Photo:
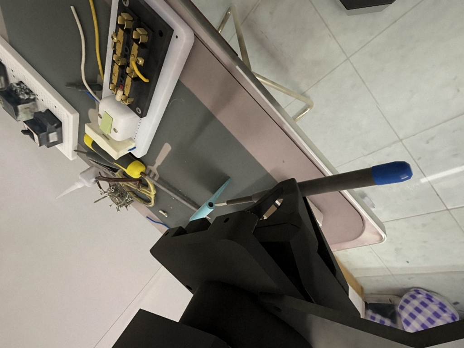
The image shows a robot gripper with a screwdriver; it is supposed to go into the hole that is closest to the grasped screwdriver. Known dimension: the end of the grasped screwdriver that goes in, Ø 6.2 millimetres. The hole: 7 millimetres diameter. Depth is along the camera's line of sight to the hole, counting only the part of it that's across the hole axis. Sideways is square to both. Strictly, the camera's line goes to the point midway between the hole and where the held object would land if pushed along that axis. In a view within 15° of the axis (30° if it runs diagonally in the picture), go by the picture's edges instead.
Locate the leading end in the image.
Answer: (214, 205)
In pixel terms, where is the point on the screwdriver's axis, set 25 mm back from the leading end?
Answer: (226, 202)
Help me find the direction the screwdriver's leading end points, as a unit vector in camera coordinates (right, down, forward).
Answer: [-0.62, 0.22, 0.75]
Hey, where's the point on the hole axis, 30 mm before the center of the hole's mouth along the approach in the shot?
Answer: (221, 194)
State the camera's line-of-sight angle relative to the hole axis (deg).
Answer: 36 deg
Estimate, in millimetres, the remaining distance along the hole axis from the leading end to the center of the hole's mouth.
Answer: 3 mm
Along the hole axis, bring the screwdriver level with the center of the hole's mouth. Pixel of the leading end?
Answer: (213, 206)
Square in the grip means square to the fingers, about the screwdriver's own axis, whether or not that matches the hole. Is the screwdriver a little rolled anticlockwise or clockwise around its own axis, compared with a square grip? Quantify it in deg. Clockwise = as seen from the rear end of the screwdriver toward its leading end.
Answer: Can't tell exactly from this view: probably between 45 deg clockwise and 13 deg anticlockwise. A closer look or another angle would help.
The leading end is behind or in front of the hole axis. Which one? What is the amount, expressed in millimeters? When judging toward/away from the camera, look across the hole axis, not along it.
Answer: behind, 1 mm
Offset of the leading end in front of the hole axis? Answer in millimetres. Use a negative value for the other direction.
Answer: -1
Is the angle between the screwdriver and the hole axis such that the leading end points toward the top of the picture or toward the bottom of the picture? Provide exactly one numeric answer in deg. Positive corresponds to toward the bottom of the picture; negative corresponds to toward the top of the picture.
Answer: -17
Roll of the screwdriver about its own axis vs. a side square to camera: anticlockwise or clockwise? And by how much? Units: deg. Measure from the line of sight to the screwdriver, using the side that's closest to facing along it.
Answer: Can't tell exactly from this view: somewhere between 1 deg anticlockwise and 59 deg anticlockwise. I'd look again from closer, or from another side.
